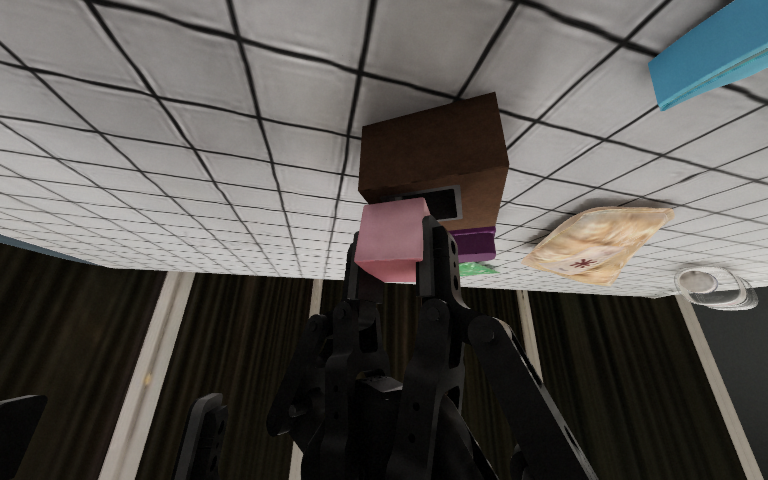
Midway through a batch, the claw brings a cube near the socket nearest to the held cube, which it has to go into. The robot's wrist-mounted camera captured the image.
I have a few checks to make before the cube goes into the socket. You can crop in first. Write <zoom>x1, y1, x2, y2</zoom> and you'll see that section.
<zoom>280, 110, 510, 340</zoom>
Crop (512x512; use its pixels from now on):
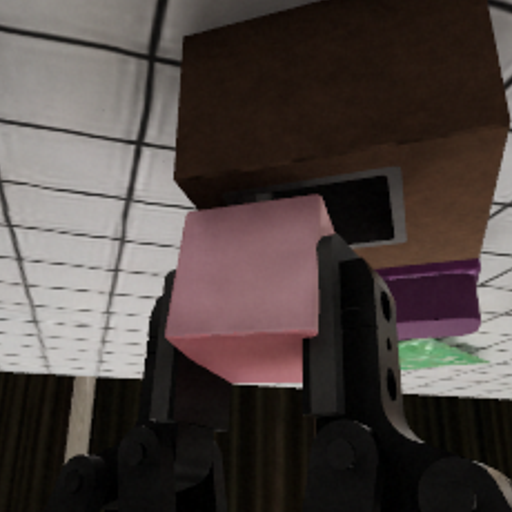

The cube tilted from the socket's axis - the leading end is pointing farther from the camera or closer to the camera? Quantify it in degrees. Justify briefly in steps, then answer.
If it were straight, the cube would be seen about 64° from end-on
It's seen about 58° from end-on
Its back end leans 64 - 58 = 6° closer to the camera, so its leading end points farther from the camera
Answer: farther, 6 deg

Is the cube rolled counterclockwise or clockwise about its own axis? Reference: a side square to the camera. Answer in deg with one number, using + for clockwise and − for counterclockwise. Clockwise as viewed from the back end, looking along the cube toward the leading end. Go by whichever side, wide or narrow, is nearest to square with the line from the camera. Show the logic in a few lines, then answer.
Across its leading end, its midline runs from (210, 245) to (335, 231)
Square to the camera, that would run from (205, 233) to (336, 244)
So it's rolled about 20° counterclockwise
Answer: -20

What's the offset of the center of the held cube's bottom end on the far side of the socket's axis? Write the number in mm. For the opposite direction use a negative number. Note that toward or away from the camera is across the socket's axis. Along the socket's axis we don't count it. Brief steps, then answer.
Leading end at (270, 238), socket at (321, 220)
Gap along the axis ≈ 4.3 mm
Pushed straight in, it lands at (270, 223)
Its miss has a component of 1.6 px farther from the camera
Scale that way ≈ 1.85 px/mm
Offset = 1.6 / 1.85 = 0.9 mm
Answer: 0.9

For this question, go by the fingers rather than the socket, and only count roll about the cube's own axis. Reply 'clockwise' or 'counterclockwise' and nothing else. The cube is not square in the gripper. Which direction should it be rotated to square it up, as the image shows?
counterclockwise

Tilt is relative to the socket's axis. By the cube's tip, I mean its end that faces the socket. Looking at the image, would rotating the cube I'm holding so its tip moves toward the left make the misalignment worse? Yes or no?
No

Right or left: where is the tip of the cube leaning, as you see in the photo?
right
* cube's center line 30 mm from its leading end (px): (260, 351)
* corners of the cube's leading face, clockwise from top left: (184, 210), (321, 191), (347, 264), (232, 274)
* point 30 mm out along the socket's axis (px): (326, 336)
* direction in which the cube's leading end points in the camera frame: [0.11, -0.89, 0.45]
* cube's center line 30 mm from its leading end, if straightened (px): (270, 355)
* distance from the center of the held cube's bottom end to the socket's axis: 12.8 mm
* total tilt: 8 deg
